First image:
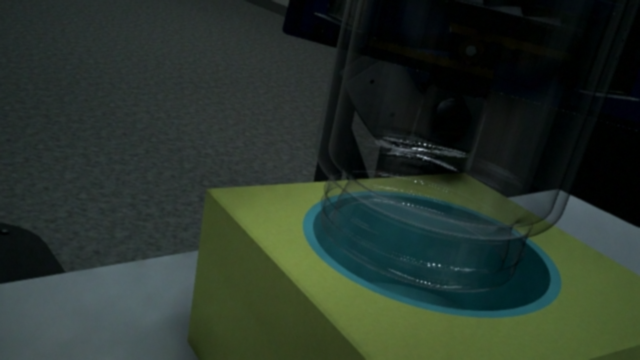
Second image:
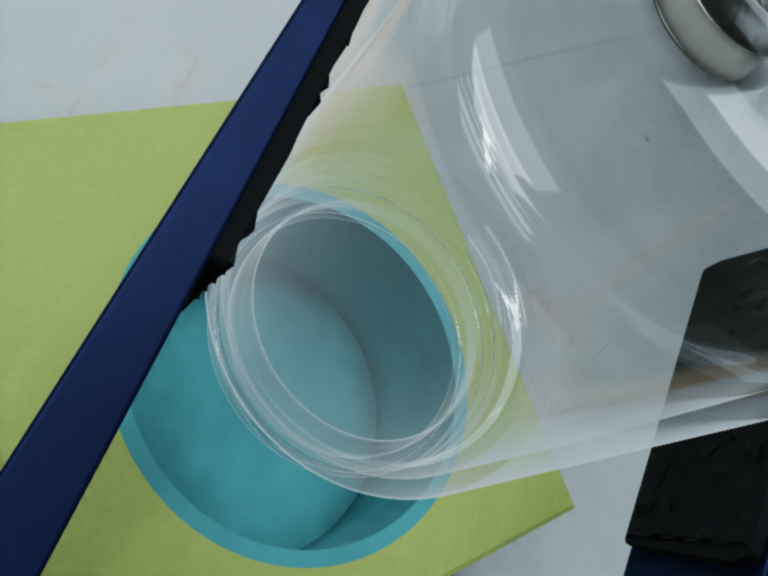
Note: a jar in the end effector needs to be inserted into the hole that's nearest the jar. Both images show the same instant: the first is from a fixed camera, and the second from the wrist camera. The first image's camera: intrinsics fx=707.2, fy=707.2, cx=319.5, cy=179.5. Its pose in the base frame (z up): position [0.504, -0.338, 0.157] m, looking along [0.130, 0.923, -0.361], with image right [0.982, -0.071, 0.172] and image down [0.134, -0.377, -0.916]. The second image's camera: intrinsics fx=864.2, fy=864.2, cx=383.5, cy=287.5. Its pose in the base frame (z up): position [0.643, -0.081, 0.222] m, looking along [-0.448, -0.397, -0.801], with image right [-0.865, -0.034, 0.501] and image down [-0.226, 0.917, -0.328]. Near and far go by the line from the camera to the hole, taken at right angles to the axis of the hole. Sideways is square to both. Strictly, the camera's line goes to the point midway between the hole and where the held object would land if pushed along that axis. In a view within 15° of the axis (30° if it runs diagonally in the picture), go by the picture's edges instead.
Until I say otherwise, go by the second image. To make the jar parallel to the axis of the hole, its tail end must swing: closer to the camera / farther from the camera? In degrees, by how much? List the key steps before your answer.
If it were straight, the jar would be seen about 33° from end-on
It's seen about 30° from end-on
Its tail end leans 33 - 30 = 3° closer to the camera, so its leading end points farther from the camera
=> farther, 3°
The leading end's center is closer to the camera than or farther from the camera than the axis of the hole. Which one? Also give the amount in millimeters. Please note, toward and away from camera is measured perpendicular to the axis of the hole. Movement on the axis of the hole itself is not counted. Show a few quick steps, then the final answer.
The second image: leading end at [343, 335], hole at [306, 362]
The first image: leading end at [416, 242], hole at [430, 244]
Let g be the gap along the axis, d the offset away from the second image's camera, and s the offset downward in the second image
s ≈ -0.8 mm
In the second image it looks 9.8 mm out along the axis: 0.5 g + 0.87 d = 9.8
In the first image it looks -0.4 mm out along the axis: 0.91 g - 0.35 d + 0.22 s = -0.4
Solving: g = 3.3 mm, d = 9.3 mm
=> farther, 9.3 mm
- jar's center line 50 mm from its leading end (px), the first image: [461, 86]
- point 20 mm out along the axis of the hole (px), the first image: [445, 187]
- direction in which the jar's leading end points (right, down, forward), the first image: [-0.22, 0.92, 0.34]
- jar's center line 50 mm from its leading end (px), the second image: [469, 252]
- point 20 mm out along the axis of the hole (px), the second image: [350, 335]
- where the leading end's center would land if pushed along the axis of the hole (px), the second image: [336, 339]
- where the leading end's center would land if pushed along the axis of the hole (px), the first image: [413, 251]
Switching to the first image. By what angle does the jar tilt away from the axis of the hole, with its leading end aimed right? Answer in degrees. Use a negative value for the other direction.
-2
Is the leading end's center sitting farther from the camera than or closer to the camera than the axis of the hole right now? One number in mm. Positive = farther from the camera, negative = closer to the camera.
-8.3
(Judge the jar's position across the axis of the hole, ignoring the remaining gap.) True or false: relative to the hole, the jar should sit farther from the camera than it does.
True
